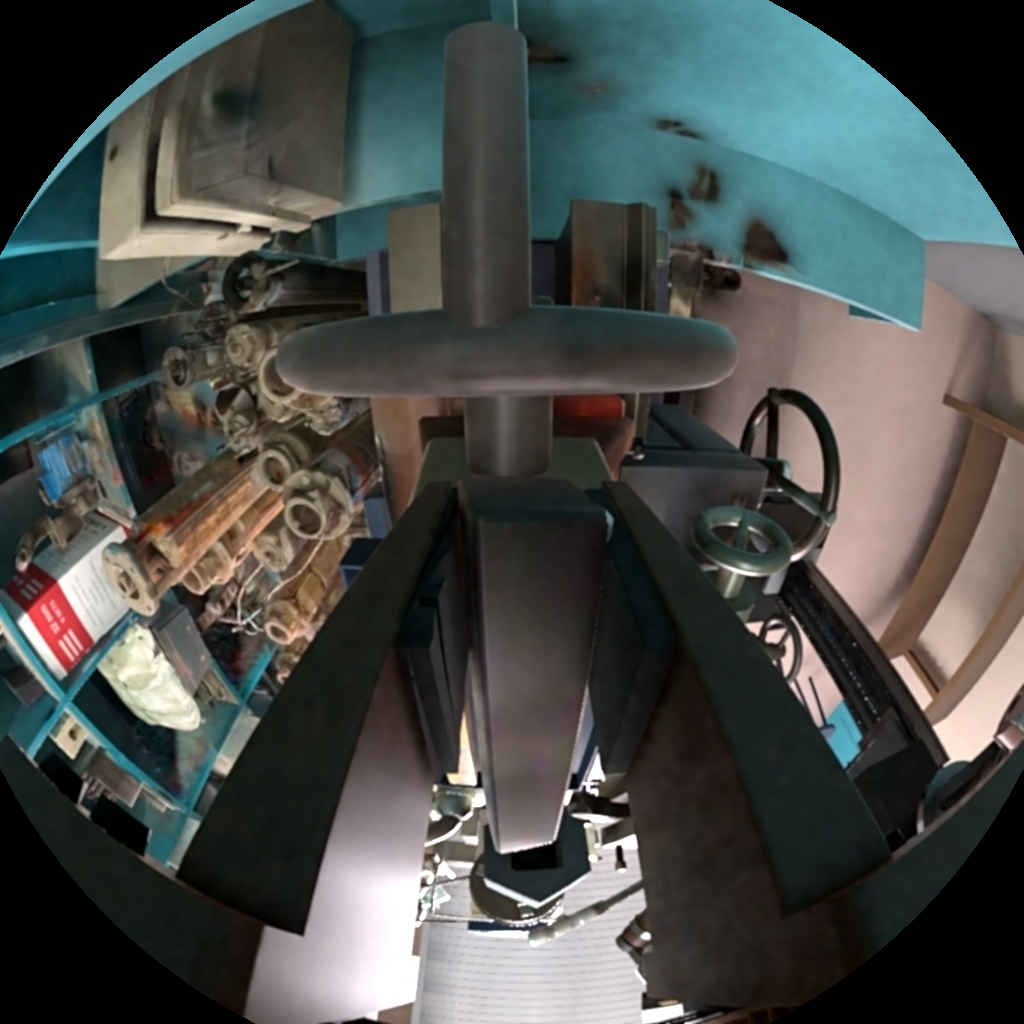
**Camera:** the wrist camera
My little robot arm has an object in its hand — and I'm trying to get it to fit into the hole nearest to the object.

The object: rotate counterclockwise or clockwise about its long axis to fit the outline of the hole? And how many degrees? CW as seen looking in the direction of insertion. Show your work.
Across its leading end, its midline runs from [491, 832] to [548, 820]
Matched to the hole, that would run from [490, 827] to [550, 825]
So it's rolled about 11° counterclockwise
Answer: clockwise, 11°
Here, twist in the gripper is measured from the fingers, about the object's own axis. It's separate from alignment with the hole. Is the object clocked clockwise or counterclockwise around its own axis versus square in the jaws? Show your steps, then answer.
Across its leading end, its midline runs from [491, 832] to [548, 820]
Square in the fingers, that would run from [490, 826] to [550, 826]
So it's rolled about 14° counterclockwise
Answer: counterclockwise
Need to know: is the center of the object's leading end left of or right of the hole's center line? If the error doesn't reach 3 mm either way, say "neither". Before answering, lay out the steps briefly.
Leading end at [520, 827], hole at [536, 849]
Gap along the axis ≈ 33.7 mm
Pushed straight in, it lands at [518, 849]
Its miss has a component of 17.9 px left
Scale that way ≈ 2.86 px/mm
Offset = 17.9 / 2.86 = 6.3 mm
Answer: left
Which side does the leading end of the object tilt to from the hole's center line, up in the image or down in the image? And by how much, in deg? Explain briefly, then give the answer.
Leading end at [520, 827]
50 mm back along its center line: [525, 730]
If it were straight, that would be at [525, 758]
The difference has a component of 28.5 px up in the image
At about 4.5 px/mm, that's 28.5 / 4.5 = 6.3 mm
Its tail end leans asin(6.3 / 50) = 7° that way, so its leading end points down in the image
Answer: down, 7°
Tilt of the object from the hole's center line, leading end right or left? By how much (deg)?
0°
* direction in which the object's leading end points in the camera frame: [-0.01, 0.93, 0.37]
